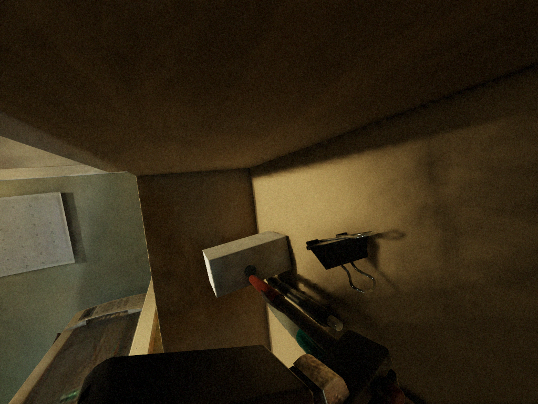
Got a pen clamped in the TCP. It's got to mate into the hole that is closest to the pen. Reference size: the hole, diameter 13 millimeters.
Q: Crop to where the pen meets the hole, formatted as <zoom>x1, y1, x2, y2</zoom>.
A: <zoom>190, 220, 290, 320</zoom>
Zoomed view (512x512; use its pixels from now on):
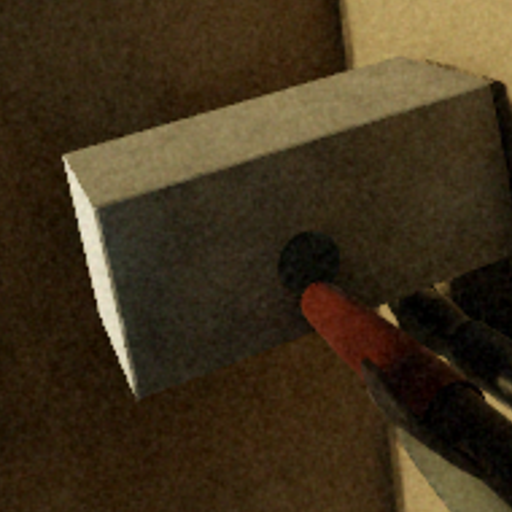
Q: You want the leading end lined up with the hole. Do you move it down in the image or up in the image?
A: up
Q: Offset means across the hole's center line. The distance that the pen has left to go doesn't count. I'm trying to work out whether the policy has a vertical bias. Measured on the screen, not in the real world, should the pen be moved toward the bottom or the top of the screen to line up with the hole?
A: Top
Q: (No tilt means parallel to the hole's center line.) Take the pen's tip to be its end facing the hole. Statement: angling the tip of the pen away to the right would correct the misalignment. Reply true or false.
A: true
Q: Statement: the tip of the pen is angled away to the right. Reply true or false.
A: false
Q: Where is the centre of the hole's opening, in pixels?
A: (309, 263)
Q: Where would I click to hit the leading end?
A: (318, 300)
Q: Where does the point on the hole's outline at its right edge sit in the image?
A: (340, 259)
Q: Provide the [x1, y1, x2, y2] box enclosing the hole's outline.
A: [277, 230, 340, 296]
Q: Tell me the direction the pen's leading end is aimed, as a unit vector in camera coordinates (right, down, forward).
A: [-0.44, 0.00, 0.90]
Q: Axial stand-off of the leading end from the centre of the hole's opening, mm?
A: 4.0 mm
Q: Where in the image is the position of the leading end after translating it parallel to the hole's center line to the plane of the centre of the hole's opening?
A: (312, 293)
